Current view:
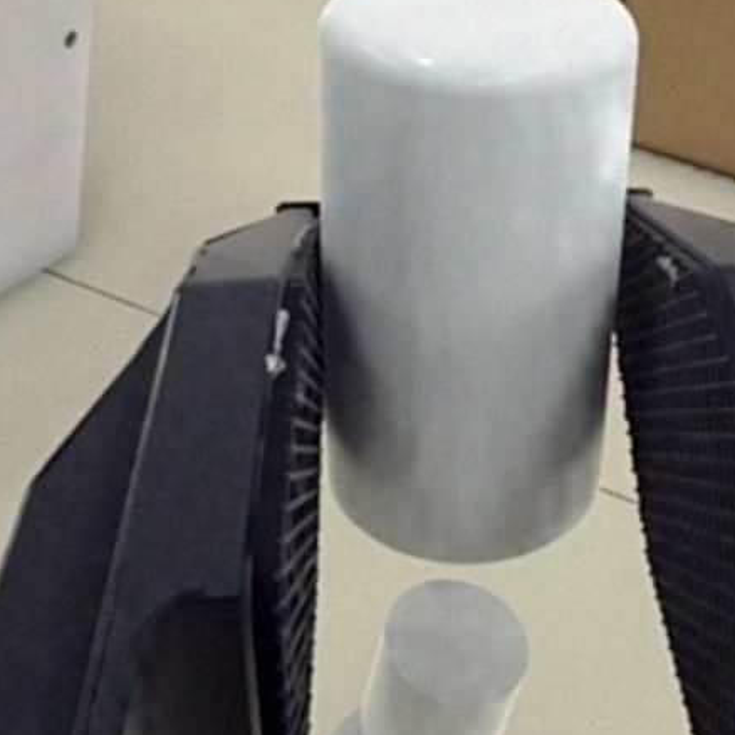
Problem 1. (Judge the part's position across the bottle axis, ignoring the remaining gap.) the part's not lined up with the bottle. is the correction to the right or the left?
to the right
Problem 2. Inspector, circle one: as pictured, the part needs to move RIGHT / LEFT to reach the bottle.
Right
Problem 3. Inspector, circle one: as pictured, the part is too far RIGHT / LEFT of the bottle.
Left
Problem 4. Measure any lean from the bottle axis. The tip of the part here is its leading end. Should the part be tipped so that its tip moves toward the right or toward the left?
Its tip should move toward the left.
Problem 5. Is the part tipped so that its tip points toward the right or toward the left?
Its tip points toward the right.
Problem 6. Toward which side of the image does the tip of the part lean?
Right
